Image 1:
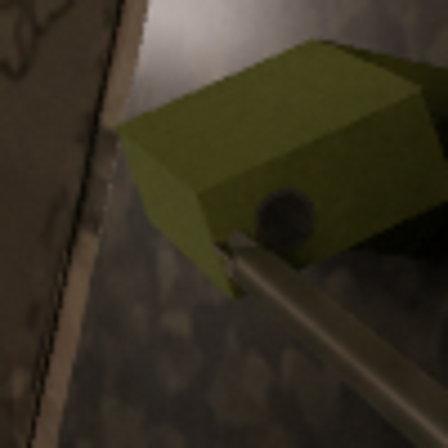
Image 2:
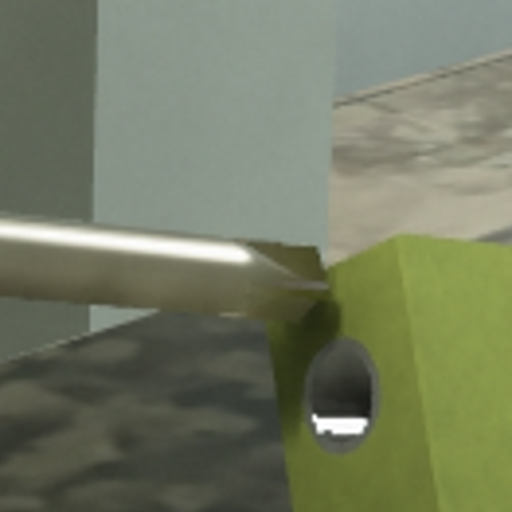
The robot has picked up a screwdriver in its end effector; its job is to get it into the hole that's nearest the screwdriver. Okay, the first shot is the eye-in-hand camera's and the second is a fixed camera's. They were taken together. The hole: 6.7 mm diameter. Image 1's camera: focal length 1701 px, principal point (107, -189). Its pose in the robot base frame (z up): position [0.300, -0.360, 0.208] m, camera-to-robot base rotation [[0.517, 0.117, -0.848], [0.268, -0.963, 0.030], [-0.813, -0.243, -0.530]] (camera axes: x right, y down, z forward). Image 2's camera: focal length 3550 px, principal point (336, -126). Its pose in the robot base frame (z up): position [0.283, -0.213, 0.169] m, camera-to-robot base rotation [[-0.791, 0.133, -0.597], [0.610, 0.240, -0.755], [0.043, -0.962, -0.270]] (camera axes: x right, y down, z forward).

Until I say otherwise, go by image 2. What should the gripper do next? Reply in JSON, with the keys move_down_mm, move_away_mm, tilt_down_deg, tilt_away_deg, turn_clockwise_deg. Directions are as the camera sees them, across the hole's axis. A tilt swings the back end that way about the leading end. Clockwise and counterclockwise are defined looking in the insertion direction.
{"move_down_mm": 7.8, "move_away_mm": -2.5, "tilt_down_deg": 0, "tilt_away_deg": 1, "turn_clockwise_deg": 0}
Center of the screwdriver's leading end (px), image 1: (228, 247)
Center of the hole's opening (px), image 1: (285, 220)
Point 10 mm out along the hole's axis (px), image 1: (315, 243)
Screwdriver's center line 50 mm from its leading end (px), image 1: (401, 392)
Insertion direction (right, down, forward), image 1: [-0.26, -0.04, 0.96]
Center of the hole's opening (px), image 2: (341, 396)
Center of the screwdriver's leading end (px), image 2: (319, 285)
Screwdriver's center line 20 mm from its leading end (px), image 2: (104, 264)
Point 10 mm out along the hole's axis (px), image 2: (235, 388)
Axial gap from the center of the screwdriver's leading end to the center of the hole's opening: 0.8 mm
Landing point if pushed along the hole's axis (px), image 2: (327, 286)
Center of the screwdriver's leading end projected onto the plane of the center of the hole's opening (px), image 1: (226, 245)
